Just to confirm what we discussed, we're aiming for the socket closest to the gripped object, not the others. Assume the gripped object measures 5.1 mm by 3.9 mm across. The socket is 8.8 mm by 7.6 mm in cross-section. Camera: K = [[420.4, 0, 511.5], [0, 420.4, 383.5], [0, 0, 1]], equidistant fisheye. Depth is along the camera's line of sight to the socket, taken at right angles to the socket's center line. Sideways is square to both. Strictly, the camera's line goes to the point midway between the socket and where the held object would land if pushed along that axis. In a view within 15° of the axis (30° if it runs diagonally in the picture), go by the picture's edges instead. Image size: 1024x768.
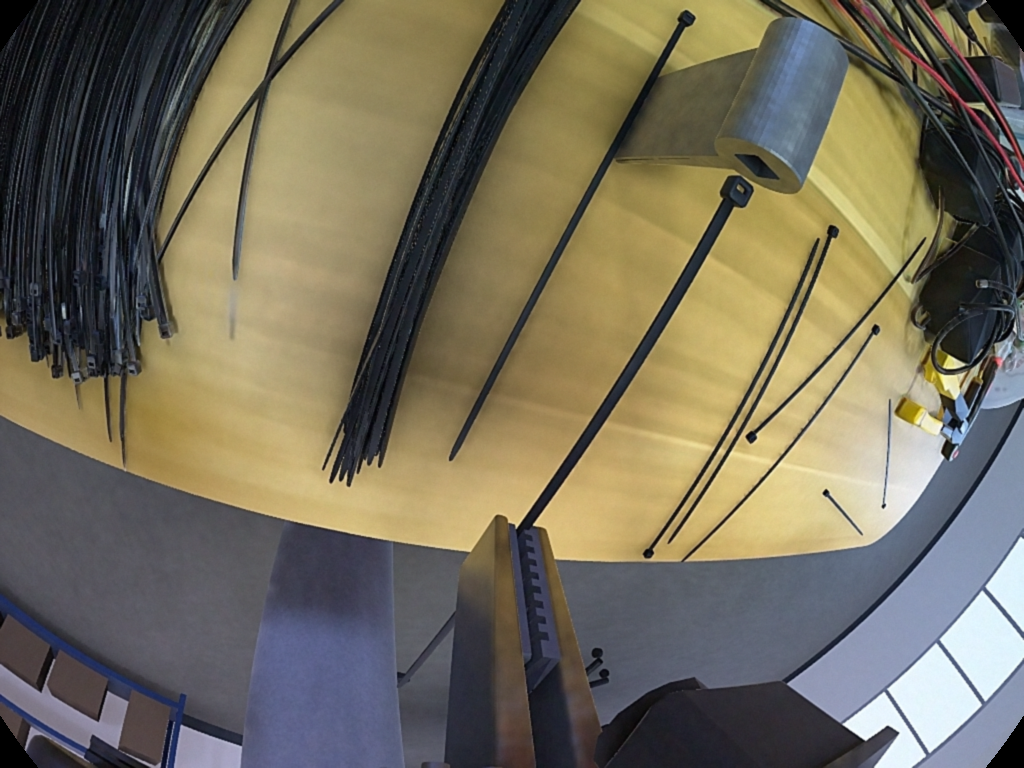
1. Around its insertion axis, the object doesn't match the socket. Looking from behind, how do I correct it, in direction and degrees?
Clockwise by 7°
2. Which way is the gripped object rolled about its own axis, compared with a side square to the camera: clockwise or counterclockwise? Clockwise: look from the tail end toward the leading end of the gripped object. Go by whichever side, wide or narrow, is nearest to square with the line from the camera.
Clockwise
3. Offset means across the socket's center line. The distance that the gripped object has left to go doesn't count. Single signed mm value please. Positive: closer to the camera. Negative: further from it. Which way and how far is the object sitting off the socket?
4
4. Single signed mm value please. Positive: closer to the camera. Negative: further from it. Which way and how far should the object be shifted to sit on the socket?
-4
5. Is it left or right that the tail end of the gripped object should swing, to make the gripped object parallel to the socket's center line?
Right
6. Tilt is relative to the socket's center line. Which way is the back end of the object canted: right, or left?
It's canted left.
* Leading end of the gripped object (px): x=742, y=180
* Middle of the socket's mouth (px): x=757, y=166
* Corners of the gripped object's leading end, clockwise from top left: x=728, y=173, x=739, y=173, x=756, y=188, x=745, y=187
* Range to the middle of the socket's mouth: 9.6 cm
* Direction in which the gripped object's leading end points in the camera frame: [0.46, -0.82, -0.34]
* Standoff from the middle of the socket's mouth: 6 mm
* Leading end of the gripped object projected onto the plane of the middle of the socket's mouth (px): x=753, y=156
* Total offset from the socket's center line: 4 mm
